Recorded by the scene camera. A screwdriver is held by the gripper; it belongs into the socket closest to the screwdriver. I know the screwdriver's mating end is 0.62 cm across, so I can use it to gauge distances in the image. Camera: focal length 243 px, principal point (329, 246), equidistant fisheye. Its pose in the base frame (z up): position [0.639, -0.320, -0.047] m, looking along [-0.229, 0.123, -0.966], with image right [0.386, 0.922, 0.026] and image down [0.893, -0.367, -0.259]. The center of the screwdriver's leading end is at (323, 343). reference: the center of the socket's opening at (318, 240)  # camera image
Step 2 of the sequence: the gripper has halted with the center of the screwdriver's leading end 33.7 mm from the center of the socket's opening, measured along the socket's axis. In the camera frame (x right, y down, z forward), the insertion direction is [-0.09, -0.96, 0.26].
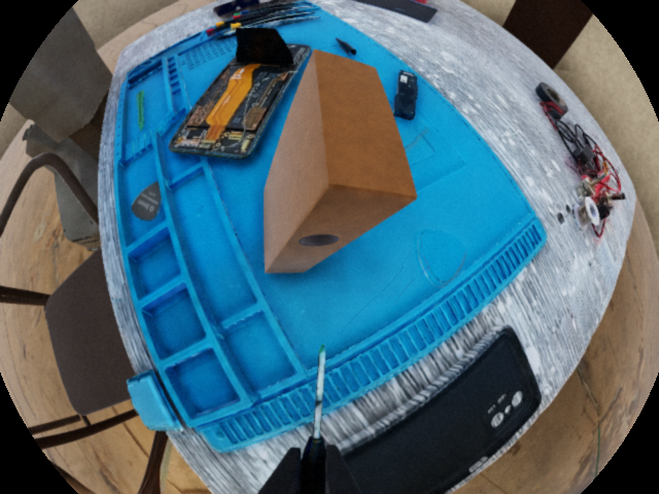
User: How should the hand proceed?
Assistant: Swing the screwdriver's back end 9.3° to the right and 6.7° further from the camera, pivoting on its leading end. Shift the screwdriver 4 mm nearer to the camera. Then push it straight in.

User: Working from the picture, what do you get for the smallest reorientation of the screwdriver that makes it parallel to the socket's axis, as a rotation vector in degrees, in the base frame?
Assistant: [2, 6, 9]

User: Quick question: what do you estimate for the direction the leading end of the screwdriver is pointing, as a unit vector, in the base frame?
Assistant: [-0.89, 0.45, -0.11]

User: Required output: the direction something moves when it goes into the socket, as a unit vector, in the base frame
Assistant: [-0.95, 0.30, 0.00]

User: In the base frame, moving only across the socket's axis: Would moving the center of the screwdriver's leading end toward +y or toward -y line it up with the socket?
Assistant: +y
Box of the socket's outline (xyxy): [300, 234, 337, 245]
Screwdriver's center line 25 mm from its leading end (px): (317, 414)
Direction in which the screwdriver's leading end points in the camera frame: [0.07, -0.93, 0.37]
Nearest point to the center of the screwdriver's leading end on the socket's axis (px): (327, 344)
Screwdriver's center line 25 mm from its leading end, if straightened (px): (330, 412)
